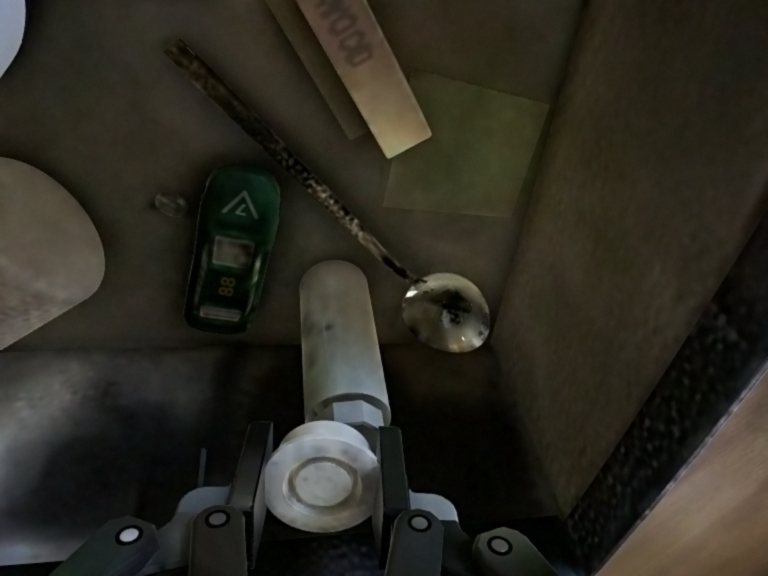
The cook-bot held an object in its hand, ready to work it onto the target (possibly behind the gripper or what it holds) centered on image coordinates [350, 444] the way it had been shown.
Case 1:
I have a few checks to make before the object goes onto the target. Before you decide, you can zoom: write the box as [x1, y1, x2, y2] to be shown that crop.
[250, 340, 460, 550]
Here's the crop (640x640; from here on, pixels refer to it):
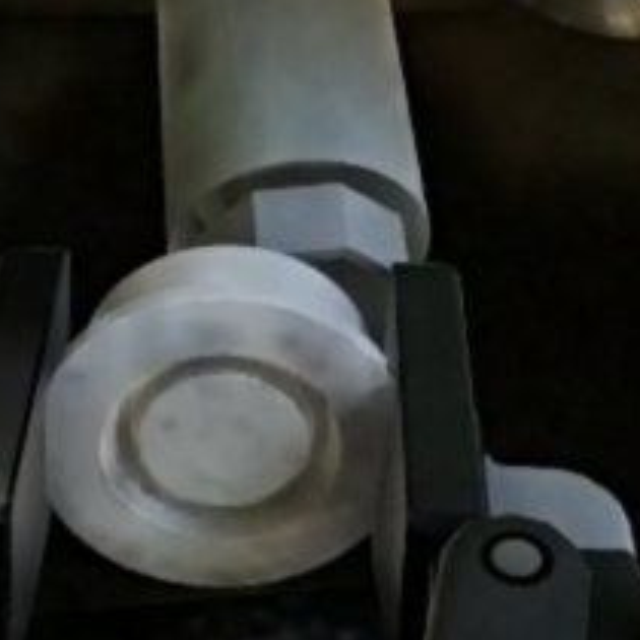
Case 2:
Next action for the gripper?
Tilt the object's back end 4.7° right and 13.6° farther from the camera, pivoting on its leading end. Move the object 8.3 mm right and 3.0 mm farther from the camera. Then slide it straight on.
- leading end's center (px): x=227, y=360
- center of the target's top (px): x=307, y=319
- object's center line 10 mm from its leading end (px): x=223, y=432
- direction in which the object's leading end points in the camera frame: [-0.04, -0.43, 0.90]
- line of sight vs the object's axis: 40.7°
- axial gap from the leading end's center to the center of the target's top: 6.0 mm
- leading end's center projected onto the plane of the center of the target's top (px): x=224, y=310
